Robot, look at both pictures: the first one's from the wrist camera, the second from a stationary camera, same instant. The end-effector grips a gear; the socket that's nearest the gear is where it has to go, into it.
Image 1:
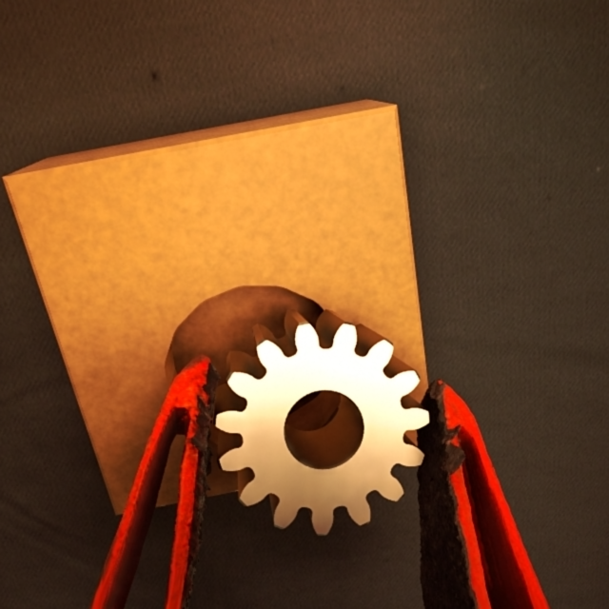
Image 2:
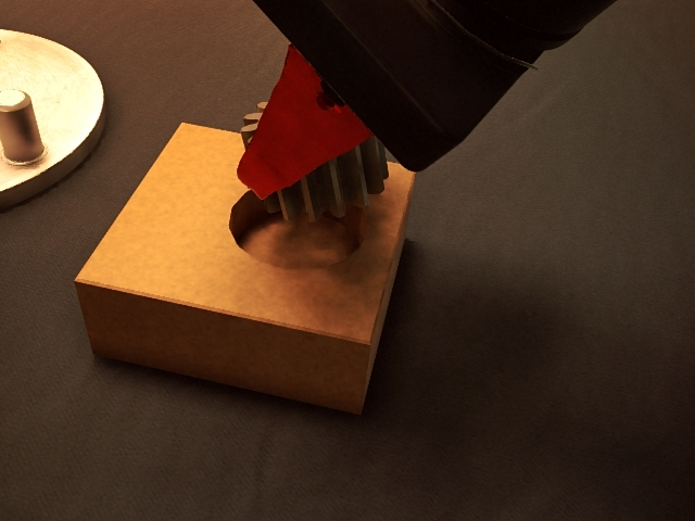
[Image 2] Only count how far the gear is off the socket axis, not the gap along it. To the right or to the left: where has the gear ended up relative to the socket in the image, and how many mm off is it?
To the right, 7.4 mm
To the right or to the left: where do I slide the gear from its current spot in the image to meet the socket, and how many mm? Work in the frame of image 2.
To the left, 7.4 mm
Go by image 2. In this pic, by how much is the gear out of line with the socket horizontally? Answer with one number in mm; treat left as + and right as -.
-7.4 mm
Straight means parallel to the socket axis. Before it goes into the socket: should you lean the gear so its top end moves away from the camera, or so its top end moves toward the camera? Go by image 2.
toward
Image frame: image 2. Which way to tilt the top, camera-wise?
Toward the camera.
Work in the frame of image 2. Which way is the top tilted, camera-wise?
Away from the camera.
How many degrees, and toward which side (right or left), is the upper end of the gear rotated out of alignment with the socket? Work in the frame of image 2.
13° to the left
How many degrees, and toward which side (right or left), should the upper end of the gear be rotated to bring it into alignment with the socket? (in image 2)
13° to the right
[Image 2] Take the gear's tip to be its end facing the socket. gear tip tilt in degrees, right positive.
13
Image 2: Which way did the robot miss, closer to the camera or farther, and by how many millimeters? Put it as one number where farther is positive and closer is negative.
+9.0 mm
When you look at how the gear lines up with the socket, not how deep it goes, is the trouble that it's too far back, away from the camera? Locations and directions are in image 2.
Yes
